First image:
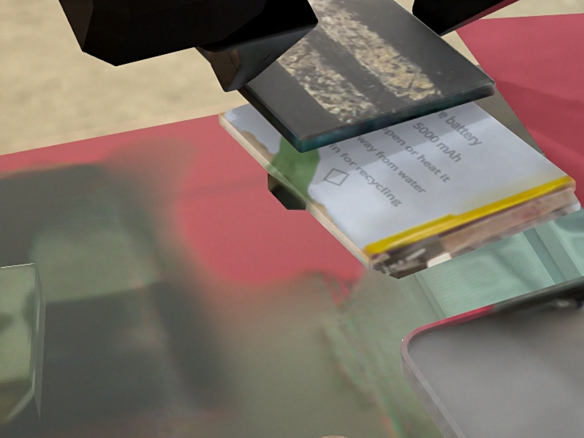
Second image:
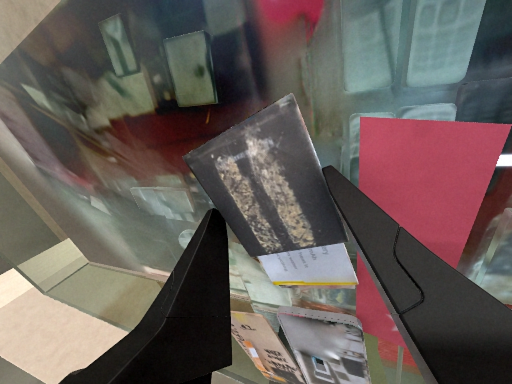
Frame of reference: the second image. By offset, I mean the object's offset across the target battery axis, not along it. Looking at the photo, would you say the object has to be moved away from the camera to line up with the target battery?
Yes
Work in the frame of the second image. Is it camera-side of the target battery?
Yes.
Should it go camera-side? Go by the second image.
No.
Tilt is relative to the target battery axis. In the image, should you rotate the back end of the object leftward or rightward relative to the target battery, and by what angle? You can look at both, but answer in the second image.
Leftward, 4.5°
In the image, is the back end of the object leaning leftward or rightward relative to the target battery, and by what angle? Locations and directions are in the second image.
Rightward, 4.5°
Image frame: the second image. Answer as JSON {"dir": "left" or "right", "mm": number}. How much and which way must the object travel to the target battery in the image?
{"dir": "right", "mm": 21}
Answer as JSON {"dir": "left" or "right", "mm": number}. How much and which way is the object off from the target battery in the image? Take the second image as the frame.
{"dir": "left", "mm": 21}
